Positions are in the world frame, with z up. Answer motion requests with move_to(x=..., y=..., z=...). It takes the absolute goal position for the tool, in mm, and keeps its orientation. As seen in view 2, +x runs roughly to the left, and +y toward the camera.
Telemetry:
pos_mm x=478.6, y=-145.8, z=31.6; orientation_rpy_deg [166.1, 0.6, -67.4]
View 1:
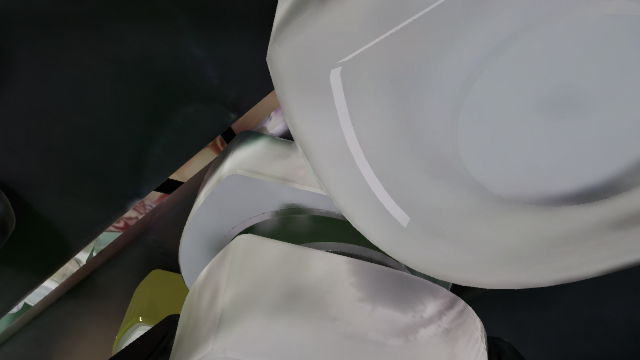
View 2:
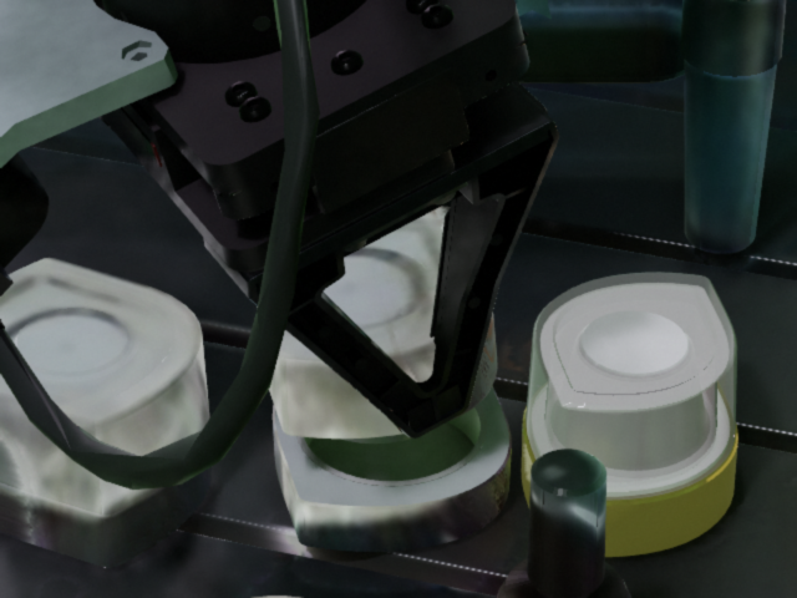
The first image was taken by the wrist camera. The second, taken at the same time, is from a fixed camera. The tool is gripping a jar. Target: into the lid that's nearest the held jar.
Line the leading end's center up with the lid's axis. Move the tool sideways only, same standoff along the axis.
move_to(x=476.6, y=-141.8, z=31.6)
